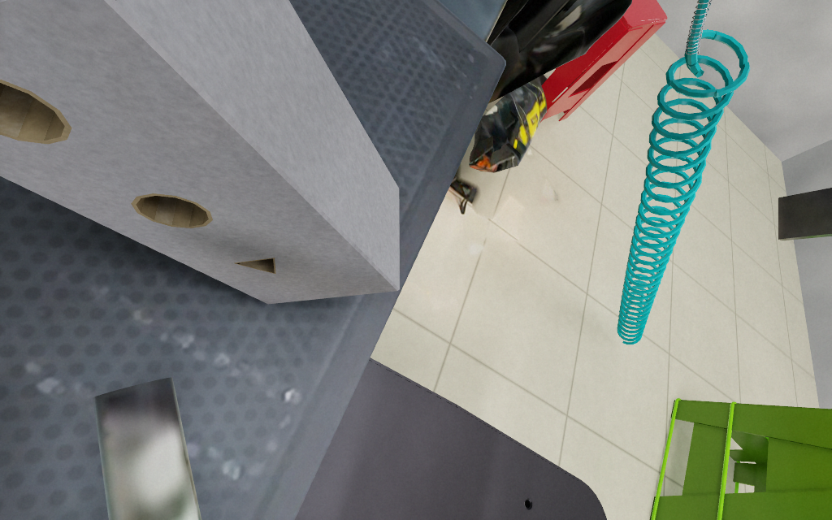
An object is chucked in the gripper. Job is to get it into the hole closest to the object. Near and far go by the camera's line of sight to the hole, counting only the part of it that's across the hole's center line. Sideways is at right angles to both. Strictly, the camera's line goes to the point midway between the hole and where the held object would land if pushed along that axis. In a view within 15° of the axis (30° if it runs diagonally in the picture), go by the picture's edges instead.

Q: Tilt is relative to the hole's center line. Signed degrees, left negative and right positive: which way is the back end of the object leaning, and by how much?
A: +18.3°
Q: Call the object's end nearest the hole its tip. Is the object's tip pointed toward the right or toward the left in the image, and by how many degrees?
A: Toward the left, 18.3°
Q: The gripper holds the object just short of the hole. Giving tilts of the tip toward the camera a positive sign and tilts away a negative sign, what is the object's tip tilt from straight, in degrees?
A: +2.8°
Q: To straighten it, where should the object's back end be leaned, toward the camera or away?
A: It should be leaned toward the camera.
